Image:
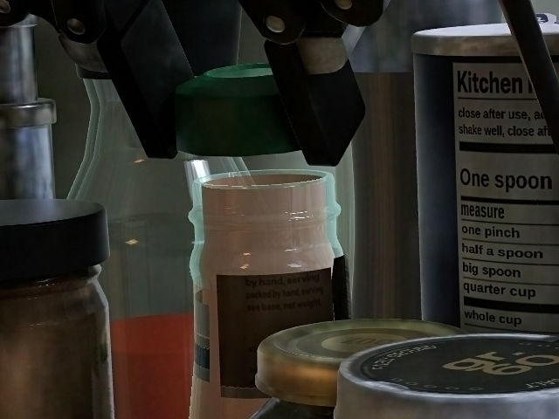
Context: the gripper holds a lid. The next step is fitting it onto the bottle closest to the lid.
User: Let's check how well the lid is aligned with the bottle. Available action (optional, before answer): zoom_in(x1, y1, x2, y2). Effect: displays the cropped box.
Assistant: zoom_in(60, 0, 370, 310)
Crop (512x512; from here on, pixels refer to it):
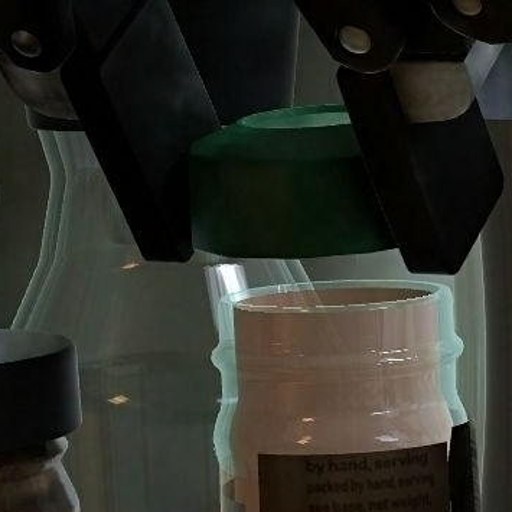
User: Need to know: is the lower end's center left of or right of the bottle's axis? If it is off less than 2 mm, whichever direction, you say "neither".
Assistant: neither
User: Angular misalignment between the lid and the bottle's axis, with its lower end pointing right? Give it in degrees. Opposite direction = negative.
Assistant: 2.0
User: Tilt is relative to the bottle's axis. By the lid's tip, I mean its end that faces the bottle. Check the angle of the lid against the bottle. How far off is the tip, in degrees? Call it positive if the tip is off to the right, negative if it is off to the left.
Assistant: +2.0°
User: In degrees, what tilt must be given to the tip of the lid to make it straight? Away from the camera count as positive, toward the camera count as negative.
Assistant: -4.2°
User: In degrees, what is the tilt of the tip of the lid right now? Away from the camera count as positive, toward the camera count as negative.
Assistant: +4.2°
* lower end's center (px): (329, 233)
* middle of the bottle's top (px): (334, 292)
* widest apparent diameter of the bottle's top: 235 px
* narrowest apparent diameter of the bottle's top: 27 px
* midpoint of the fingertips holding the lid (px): (327, 233)
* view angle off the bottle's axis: 83.3°
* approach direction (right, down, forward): [0.04, 0.99, 0.13]
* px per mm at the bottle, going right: 6.7
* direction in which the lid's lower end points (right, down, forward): [0.08, 0.98, 0.21]
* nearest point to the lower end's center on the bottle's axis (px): (332, 231)
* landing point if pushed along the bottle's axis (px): (331, 294)
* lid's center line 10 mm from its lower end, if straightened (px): (326, 165)
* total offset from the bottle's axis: 2.0 mm
